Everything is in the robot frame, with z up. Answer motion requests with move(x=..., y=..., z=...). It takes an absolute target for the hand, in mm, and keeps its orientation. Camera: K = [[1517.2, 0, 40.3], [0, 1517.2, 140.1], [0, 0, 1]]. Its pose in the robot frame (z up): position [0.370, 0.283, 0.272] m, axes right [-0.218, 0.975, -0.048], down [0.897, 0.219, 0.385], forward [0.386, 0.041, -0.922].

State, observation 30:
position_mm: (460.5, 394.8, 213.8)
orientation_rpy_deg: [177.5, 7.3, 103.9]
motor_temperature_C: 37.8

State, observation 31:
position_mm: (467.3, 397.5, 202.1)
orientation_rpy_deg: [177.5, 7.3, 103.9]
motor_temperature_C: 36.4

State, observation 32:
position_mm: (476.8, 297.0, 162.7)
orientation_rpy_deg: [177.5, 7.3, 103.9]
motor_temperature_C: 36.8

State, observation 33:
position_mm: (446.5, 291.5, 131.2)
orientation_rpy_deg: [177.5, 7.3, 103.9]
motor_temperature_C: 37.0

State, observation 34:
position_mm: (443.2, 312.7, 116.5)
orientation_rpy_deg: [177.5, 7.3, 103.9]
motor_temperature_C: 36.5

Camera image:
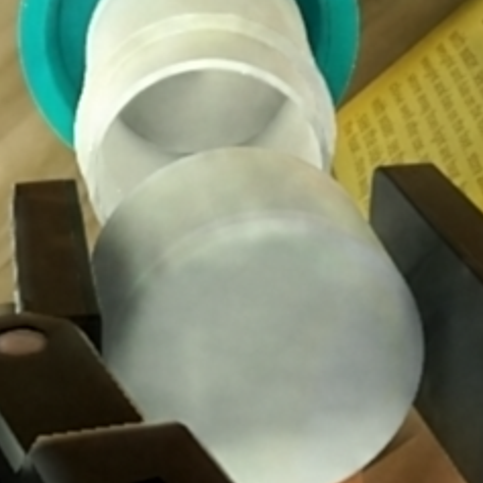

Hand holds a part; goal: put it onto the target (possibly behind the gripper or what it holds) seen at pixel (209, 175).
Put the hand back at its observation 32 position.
move(x=476.8, y=297.0, z=162.7)
